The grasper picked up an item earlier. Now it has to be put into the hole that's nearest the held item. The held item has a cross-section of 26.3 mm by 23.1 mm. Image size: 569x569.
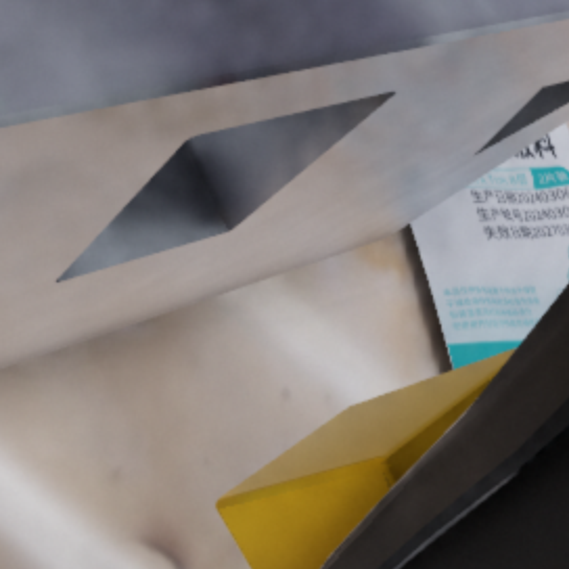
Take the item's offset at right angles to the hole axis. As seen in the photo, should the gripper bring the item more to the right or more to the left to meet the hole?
It should bring it more to the left.
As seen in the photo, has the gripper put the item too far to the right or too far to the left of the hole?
It has put it too far to the right.
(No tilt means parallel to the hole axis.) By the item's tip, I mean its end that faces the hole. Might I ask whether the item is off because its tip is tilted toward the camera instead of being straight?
Yes
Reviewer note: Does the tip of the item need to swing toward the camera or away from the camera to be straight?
The tip needs to swing 8° away from the camera.
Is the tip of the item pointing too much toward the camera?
Yes
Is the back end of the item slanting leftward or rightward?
It slants rightward.
